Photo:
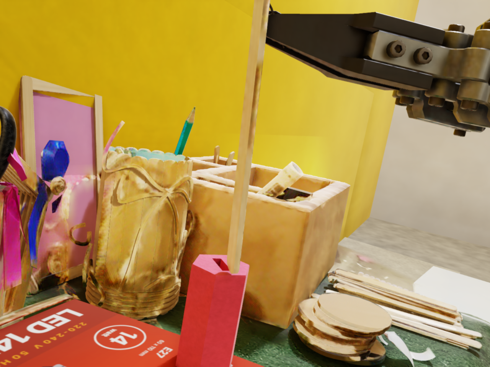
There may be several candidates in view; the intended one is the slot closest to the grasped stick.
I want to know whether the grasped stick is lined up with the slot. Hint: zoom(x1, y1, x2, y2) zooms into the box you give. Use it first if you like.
zoom(160, 170, 310, 320)
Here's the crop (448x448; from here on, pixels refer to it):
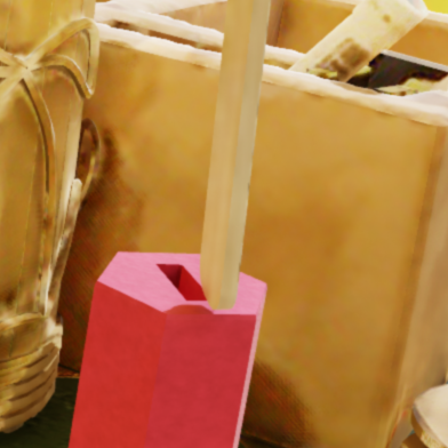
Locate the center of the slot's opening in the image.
(184, 281)
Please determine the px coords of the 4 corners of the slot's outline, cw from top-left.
(155, 263), (181, 264), (214, 301), (186, 300)
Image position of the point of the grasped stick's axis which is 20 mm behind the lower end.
(233, 137)
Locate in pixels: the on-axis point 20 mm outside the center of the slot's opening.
(211, 124)
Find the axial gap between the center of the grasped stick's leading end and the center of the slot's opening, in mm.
1.8
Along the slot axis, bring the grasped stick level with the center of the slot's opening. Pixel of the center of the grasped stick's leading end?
(213, 315)
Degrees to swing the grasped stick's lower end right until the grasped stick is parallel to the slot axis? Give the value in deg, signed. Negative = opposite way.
-4
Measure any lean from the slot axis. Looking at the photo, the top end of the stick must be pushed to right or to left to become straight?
right
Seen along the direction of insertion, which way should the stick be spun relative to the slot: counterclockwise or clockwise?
It should be spun counterclockwise.
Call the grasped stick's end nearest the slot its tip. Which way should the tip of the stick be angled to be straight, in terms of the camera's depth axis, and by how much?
Toward the camera, 5°
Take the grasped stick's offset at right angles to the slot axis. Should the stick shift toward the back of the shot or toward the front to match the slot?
Toward the back
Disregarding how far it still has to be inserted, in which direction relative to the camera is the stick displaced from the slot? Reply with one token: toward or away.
toward
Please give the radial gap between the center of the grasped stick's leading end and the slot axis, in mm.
9.9
